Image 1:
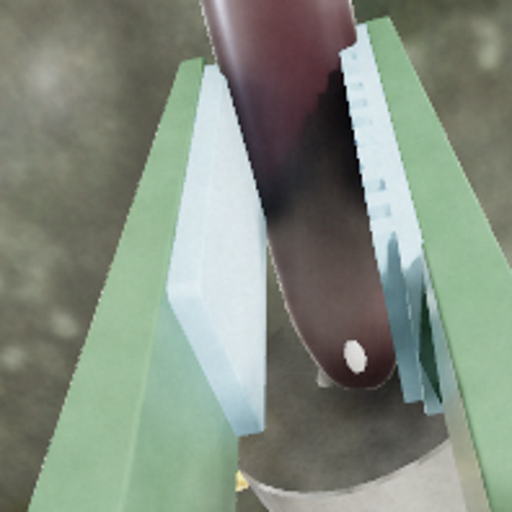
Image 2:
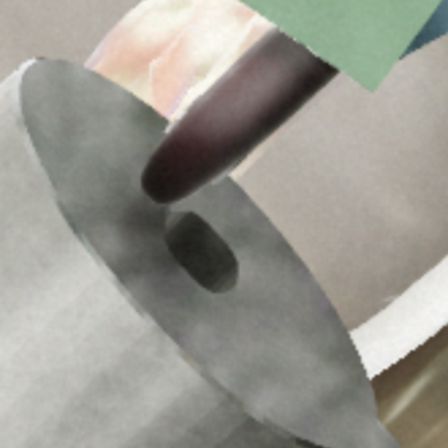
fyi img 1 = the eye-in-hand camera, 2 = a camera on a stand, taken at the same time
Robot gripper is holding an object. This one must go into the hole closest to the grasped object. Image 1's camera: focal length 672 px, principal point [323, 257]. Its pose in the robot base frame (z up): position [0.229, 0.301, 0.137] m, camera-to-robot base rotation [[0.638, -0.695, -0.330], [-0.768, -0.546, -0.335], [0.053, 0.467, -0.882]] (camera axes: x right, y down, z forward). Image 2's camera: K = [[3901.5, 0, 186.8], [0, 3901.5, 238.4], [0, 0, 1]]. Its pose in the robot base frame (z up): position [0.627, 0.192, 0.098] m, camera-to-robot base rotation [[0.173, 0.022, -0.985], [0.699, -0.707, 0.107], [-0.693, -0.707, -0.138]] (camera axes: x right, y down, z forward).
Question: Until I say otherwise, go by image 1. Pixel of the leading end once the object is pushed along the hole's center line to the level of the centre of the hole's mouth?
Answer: [369, 390]
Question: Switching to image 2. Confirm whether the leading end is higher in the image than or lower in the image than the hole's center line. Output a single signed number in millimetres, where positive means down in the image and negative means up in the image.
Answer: -9.0
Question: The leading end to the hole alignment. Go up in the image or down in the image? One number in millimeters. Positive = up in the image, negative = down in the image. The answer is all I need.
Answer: -9.0
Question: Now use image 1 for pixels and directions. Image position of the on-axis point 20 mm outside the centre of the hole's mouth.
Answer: [314, 279]
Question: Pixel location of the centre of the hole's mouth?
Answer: [361, 360]
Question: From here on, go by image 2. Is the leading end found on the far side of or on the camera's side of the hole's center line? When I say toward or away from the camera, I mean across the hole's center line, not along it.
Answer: camera's side
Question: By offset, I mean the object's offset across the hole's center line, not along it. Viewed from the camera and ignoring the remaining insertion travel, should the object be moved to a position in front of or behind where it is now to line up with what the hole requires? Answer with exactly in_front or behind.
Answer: behind
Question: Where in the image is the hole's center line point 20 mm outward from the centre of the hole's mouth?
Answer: [324, 141]
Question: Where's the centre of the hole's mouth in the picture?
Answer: [201, 251]
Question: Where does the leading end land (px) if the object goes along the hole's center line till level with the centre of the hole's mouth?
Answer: [146, 197]
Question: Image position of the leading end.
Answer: [156, 188]
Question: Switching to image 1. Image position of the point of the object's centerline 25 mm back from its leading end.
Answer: [337, 266]
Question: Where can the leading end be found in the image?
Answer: [365, 383]
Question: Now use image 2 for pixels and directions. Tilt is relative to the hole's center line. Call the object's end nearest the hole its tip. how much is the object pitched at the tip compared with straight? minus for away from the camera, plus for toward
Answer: -14°
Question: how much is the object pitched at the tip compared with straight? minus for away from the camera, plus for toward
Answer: -14°
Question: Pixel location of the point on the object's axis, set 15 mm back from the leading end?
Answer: [238, 112]
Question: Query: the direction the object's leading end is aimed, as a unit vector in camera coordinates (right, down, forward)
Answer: [-0.63, 0.57, 0.53]
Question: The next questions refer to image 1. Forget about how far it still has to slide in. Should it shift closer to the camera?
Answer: No
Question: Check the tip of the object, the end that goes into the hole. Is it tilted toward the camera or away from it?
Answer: Away from it
